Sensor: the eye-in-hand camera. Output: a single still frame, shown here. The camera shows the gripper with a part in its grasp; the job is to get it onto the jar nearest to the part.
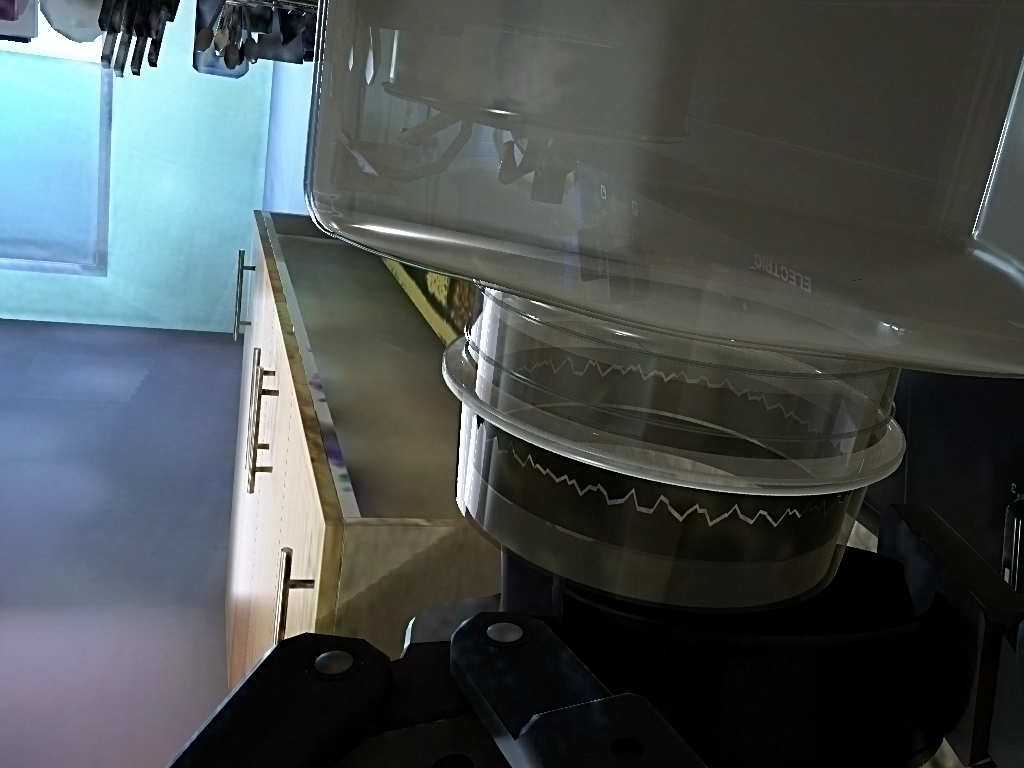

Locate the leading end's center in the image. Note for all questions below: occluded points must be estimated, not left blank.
(738, 573)
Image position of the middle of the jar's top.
(644, 512)
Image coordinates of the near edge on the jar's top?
(613, 599)
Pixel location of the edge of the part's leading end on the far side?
(746, 531)
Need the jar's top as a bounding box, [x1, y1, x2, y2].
[454, 438, 838, 614]
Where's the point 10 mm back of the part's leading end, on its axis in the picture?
(736, 643)
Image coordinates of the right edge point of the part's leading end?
(948, 587)
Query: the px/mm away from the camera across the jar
3.2
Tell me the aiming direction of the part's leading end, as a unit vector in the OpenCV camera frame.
[0.01, -1.00, -0.09]
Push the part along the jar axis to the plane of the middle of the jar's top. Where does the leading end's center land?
(756, 499)
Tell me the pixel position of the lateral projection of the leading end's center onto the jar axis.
(628, 591)
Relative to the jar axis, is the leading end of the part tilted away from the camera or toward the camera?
Away
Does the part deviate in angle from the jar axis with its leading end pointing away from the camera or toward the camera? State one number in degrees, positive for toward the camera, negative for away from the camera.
-11
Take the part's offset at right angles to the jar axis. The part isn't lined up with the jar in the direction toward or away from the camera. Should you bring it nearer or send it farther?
Nearer
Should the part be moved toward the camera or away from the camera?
toward the camera
